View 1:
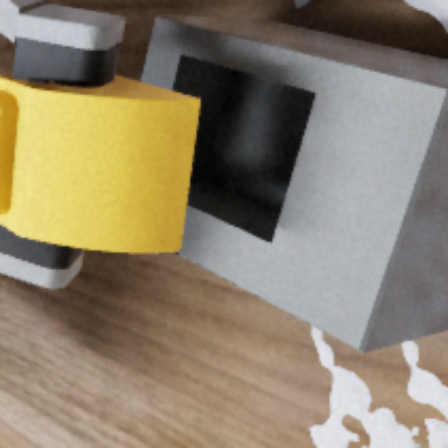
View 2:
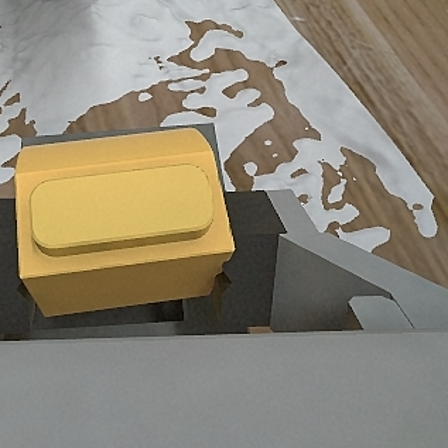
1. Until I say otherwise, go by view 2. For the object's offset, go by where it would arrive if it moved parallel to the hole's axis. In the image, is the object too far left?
No
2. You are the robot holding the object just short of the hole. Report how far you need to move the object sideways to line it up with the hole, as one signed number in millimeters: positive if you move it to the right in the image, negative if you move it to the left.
-3 mm
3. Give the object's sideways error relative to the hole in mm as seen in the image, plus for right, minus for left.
+3 mm
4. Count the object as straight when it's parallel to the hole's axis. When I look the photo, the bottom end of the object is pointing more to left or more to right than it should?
left
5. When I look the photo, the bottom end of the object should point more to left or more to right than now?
right
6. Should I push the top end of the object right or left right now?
Left
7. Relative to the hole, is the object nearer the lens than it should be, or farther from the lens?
Nearer
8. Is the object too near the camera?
Yes
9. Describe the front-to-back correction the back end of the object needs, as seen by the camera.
Leaning away from the camera
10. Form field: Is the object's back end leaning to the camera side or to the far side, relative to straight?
The back end leans 12° to the camera side.
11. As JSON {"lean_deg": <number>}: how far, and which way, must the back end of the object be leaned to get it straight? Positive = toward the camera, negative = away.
{"lean_deg": -12}
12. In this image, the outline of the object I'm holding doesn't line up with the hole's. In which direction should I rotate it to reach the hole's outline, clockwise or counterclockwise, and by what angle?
Clockwise, 5°.
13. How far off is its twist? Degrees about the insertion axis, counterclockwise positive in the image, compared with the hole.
+5
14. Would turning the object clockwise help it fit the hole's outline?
Yes.
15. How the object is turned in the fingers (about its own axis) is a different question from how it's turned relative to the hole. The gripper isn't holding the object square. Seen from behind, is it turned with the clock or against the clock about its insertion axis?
It's turned against the clock.
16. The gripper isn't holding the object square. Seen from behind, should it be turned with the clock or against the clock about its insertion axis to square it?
It should be turned with the clock.
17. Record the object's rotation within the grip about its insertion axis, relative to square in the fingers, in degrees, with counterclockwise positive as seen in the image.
+6°
